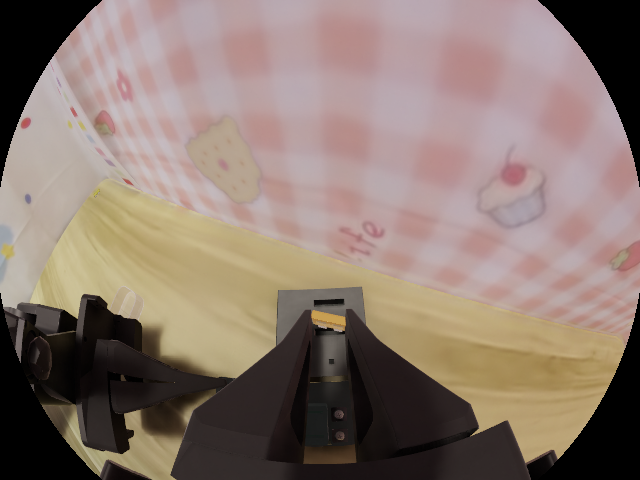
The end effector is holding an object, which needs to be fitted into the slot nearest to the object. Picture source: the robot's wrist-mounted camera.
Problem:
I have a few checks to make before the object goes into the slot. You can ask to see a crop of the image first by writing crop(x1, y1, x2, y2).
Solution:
crop(300, 280, 400, 380)
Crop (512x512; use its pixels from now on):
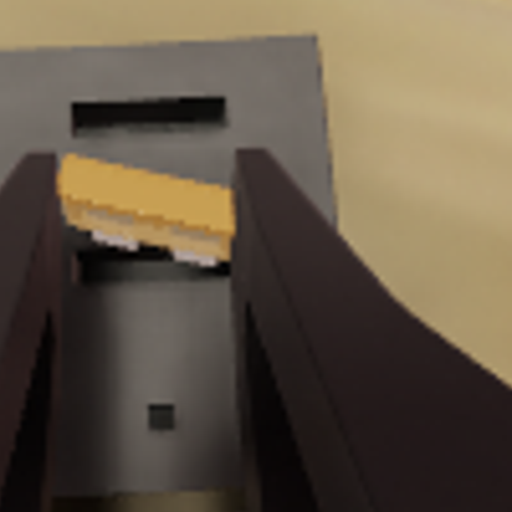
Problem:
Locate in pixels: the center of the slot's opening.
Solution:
(155, 263)
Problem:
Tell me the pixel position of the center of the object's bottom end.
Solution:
(154, 251)
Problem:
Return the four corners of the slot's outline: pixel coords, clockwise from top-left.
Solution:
(72, 248), (236, 241), (238, 277), (73, 285)
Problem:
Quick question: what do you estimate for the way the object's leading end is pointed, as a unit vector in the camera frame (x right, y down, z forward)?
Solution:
[0.07, 0.66, 0.75]
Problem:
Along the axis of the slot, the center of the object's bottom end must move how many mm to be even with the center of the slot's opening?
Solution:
Unclear when looking along the axis: probably 0 to 14 mm. A look from the side would settle it.
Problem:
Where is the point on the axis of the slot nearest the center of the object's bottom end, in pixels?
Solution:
(155, 255)
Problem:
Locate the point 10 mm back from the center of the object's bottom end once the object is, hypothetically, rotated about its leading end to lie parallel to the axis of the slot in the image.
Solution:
(154, 234)
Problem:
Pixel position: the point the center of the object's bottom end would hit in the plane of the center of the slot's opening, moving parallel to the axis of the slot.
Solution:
(155, 260)
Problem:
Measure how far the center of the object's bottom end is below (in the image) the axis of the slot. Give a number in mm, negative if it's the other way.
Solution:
0
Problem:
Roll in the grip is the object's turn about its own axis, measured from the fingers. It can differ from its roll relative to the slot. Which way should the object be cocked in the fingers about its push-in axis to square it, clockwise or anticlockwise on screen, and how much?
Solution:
anticlockwise, 15°
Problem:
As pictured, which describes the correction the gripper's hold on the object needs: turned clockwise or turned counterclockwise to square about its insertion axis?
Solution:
It needs to be turned counterclockwise.
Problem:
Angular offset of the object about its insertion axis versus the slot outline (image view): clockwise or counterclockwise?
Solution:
clockwise
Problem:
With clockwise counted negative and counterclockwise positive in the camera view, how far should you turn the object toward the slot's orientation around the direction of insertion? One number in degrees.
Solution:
+16°
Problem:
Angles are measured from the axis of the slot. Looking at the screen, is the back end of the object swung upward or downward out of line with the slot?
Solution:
upward
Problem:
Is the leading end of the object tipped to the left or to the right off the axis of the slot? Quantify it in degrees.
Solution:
right, 1°
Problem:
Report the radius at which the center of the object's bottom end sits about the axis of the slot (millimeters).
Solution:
0 mm
